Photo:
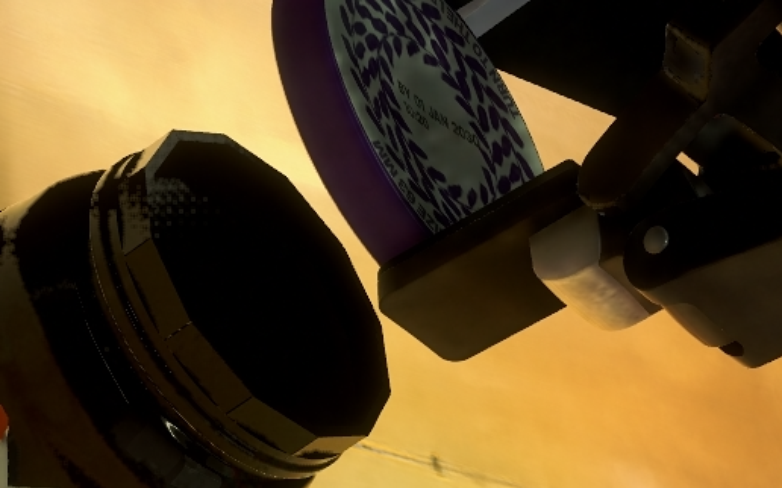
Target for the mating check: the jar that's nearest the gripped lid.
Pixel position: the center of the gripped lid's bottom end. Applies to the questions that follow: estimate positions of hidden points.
(393, 146)

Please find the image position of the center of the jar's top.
(270, 281)

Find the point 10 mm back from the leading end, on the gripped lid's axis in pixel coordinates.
(444, 117)

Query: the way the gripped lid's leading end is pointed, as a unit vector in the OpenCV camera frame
[-0.82, 0.43, 0.37]

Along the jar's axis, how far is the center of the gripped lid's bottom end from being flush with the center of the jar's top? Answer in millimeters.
35.8 mm

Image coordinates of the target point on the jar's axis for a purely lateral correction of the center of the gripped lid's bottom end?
(432, 170)

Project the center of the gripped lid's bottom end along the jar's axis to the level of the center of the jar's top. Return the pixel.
(229, 259)

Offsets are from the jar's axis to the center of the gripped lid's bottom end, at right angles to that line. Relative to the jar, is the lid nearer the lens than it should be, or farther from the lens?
Nearer

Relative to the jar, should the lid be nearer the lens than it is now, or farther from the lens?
Farther

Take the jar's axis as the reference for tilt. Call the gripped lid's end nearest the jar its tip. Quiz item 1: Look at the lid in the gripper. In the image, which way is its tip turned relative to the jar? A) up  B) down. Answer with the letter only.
A

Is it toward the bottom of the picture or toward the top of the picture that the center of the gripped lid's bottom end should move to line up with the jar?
Down

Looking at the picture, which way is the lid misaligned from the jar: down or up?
Up

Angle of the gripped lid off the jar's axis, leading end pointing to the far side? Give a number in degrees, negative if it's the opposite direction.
-3

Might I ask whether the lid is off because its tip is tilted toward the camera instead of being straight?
Yes
